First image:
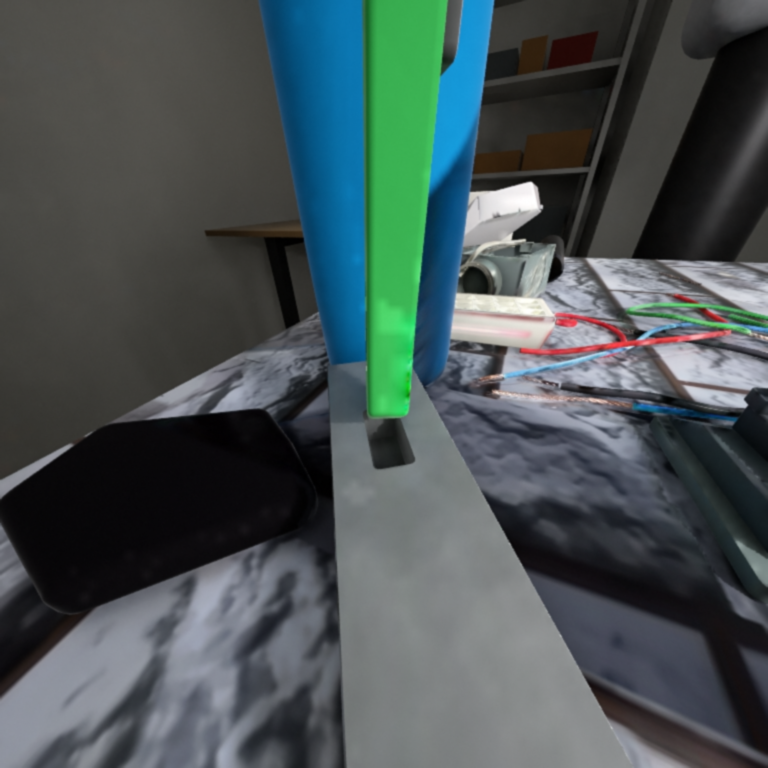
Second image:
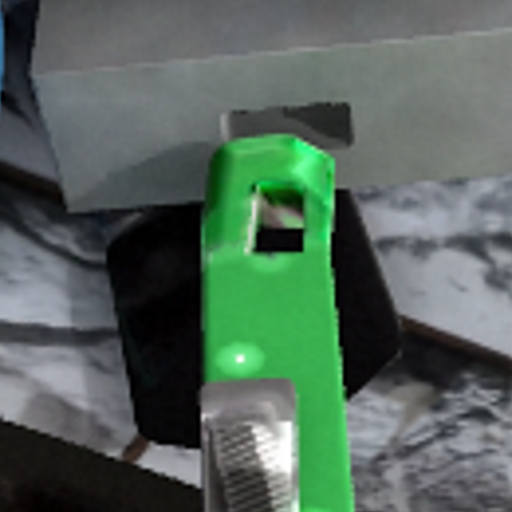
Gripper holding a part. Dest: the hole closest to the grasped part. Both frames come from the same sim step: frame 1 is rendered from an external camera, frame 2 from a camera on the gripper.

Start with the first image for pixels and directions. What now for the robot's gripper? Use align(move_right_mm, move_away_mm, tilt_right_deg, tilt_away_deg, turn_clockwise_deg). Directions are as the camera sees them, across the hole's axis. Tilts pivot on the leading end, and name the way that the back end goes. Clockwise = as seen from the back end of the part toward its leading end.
align(0.4, -3.8, -4, 0, -6)
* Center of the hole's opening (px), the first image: (386, 433)
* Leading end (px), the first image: (384, 409)
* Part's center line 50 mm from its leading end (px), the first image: (390, 224)
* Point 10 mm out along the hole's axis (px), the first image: (385, 408)
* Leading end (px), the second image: (268, 152)
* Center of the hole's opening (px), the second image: (287, 130)
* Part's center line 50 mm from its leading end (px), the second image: (270, 321)
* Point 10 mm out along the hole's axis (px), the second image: (287, 162)
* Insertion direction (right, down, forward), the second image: [0.01, -0.78, 0.62]
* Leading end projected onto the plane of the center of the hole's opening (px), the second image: (268, 130)
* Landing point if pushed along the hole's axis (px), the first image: (384, 425)
